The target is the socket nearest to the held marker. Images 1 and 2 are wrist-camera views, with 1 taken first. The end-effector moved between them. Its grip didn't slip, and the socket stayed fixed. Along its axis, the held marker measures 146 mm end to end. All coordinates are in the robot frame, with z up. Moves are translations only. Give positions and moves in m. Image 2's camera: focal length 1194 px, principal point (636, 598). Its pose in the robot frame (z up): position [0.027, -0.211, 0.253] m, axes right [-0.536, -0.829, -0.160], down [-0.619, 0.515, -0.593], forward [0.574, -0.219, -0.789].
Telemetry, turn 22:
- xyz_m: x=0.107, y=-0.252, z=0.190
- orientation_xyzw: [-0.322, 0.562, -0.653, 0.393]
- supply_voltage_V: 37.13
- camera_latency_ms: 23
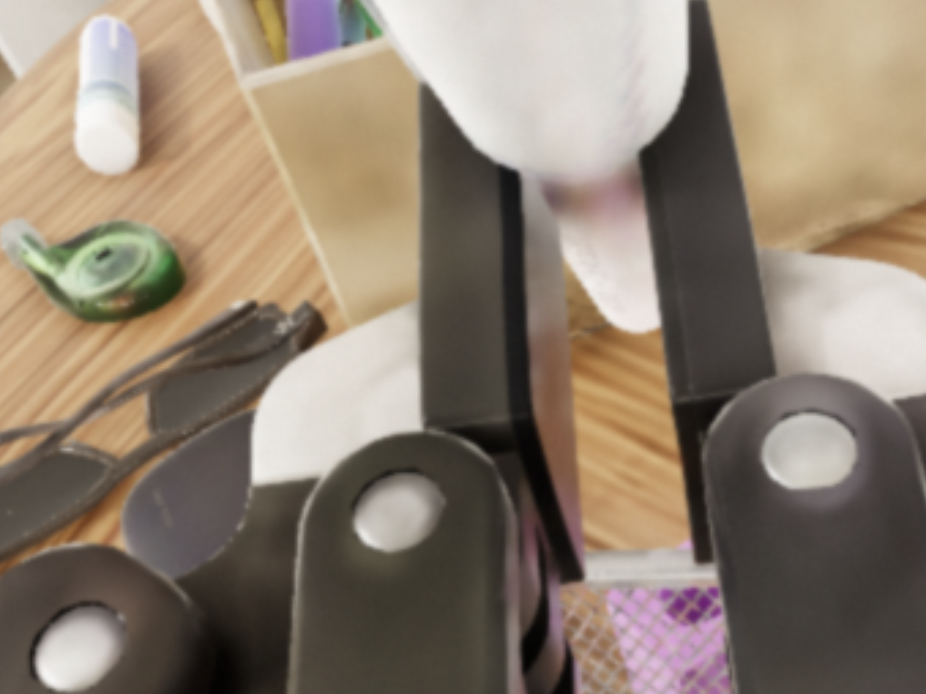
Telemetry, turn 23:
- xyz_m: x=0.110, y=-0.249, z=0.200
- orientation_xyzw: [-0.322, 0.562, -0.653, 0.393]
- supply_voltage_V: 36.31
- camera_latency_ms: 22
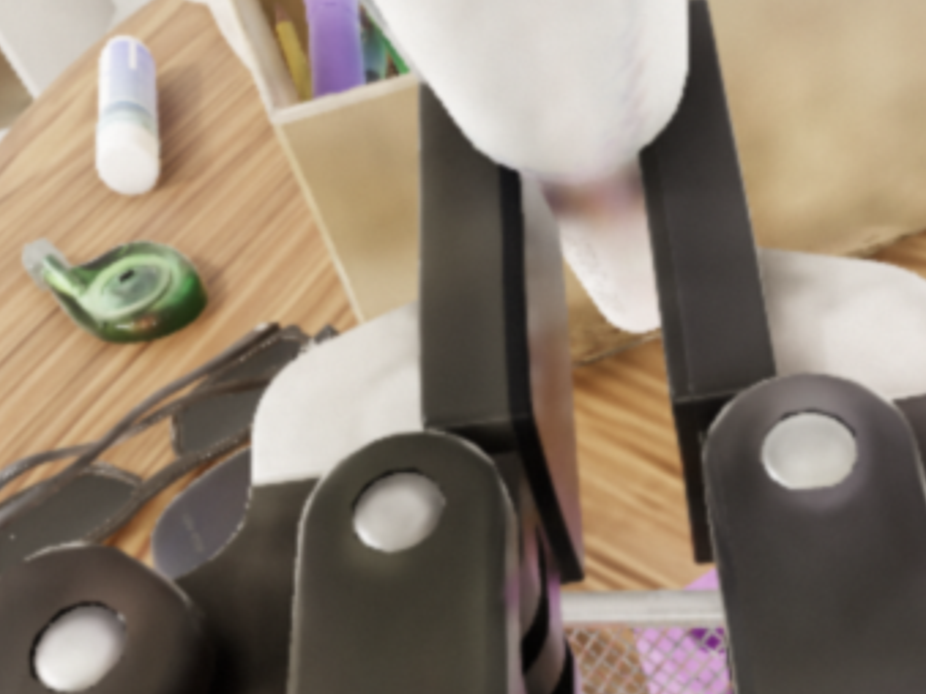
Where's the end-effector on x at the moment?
0.110

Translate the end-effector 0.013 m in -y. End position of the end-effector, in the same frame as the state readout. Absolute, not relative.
x=0.110, y=-0.262, z=0.200
